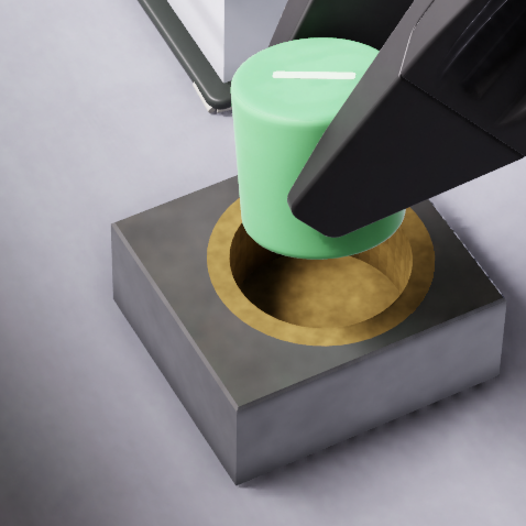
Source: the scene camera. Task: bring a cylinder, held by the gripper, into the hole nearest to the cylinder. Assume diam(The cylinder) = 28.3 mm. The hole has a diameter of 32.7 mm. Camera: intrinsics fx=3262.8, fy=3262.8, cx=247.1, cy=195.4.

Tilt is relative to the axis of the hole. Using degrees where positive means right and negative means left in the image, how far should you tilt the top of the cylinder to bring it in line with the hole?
5.3°

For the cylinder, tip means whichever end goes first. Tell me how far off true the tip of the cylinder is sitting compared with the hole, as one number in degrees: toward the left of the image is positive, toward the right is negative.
-5.3°

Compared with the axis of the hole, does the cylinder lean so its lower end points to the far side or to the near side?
Near side

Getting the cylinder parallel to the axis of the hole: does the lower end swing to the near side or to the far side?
Far side

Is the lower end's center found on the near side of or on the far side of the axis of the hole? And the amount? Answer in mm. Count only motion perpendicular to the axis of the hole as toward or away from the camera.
Near side, 7.2 mm

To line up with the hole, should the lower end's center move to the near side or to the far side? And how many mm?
Far side, 7.2 mm
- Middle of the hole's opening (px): [320, 257]
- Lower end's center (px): [323, 217]
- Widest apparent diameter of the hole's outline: 183 px
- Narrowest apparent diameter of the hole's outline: 138 px
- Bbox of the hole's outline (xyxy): [229, 189, 412, 328]
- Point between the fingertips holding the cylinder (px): [292, 182]
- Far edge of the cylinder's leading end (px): [327, 174]
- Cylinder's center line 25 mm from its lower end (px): [315, 93]
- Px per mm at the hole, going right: 5.6
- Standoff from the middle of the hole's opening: 18.9 mm
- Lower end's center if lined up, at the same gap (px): [323, 186]
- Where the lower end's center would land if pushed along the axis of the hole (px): [321, 288]
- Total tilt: 16.5°
